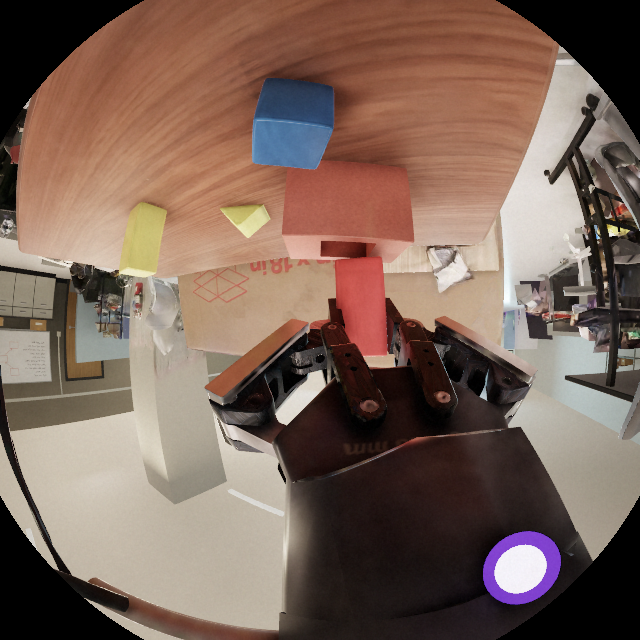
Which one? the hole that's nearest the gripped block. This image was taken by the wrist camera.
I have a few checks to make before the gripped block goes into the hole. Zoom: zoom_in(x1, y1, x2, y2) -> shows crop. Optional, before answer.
zoom_in(300, 220, 500, 420)
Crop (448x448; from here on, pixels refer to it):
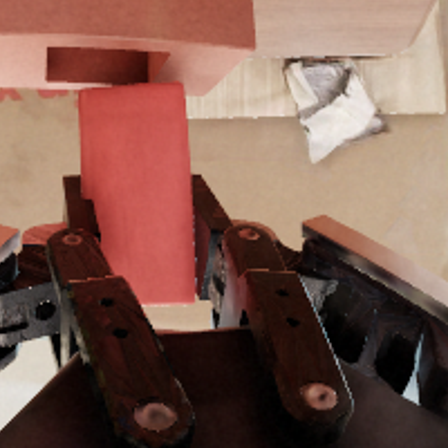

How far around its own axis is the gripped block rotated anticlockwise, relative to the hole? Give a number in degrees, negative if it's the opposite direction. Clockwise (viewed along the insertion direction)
13

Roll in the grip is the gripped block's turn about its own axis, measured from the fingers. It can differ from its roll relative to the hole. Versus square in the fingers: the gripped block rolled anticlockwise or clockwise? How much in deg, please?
anticlockwise, 13°

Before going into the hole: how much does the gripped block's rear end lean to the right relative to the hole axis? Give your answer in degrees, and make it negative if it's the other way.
3

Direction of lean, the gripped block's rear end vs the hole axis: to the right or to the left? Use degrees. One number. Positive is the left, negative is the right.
-3

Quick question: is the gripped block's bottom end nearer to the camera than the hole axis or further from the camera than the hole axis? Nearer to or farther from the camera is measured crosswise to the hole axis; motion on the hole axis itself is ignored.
further

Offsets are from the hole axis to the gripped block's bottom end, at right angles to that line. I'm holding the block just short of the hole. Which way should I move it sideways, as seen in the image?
Left.

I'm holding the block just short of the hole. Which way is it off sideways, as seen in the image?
Right.

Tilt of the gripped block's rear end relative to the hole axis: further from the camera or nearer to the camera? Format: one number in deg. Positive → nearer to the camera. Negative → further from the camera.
0

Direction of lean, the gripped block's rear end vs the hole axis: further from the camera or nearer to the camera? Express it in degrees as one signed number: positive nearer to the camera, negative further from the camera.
0

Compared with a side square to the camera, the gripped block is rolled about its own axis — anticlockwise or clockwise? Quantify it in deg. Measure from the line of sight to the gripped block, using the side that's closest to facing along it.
anticlockwise, 3°

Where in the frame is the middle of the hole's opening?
[103, 67]

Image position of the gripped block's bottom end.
[133, 96]

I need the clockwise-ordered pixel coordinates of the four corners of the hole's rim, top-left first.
[46, 46], [171, 52], [148, 86], [45, 81]

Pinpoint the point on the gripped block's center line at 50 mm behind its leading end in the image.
[141, 267]

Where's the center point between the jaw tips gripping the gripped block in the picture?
[129, 203]

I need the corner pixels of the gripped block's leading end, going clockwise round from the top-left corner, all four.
[76, 86], [184, 79], [181, 105], [91, 111]

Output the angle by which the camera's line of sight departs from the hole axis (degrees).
72°

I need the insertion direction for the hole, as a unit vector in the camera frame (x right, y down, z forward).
[0.03, -1.00, 0.04]

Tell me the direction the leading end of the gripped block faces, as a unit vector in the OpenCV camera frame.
[-0.03, -1.00, 0.05]

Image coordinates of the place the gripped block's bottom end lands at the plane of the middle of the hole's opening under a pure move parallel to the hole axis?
[133, 77]
